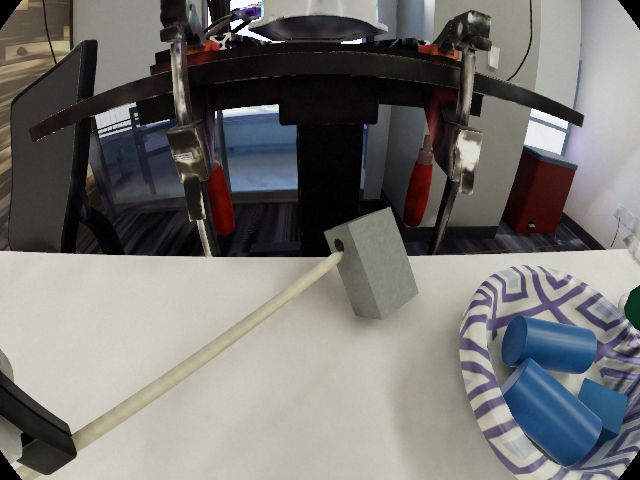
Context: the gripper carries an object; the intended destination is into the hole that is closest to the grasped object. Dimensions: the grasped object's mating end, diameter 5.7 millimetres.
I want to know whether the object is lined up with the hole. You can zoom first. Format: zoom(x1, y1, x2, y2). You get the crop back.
zoom(290, 200, 390, 300)
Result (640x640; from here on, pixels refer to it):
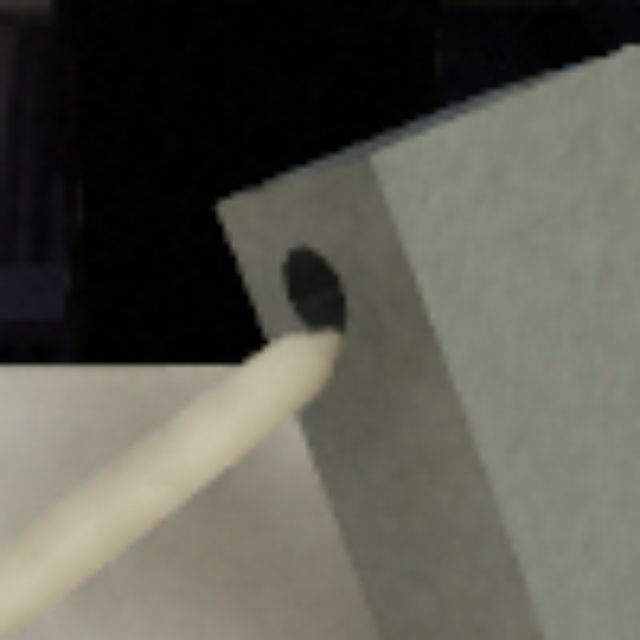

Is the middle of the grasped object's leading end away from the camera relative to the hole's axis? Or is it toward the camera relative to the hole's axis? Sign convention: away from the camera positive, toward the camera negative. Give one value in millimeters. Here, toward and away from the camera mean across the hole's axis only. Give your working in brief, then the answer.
Leading end at x=332, y=339, hole at x=314, y=292
Gap along the axis ≈ 1.9 mm
Pushed straight in, it lands at x=349, y=331
Its miss has a component of 14.9 px toward the camera
Scale that way ≈ 6.38 px/mm
Offset = 14.9 / 6.38 = 2.3 mm
So: -2.3

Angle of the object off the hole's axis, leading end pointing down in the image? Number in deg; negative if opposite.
-9

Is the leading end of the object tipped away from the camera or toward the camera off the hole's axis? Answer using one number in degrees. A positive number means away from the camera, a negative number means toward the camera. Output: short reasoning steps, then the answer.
If it were straight, the object would be seen about 58° from end-on
It's seen about 48° from end-on
Its rear end leans 58 - 48 = 10° toward the camera, so its leading end points away from the camera
So: 10

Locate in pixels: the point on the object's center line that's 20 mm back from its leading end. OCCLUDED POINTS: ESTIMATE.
x=178, y=458

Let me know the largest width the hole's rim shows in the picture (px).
100

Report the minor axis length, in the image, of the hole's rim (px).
54
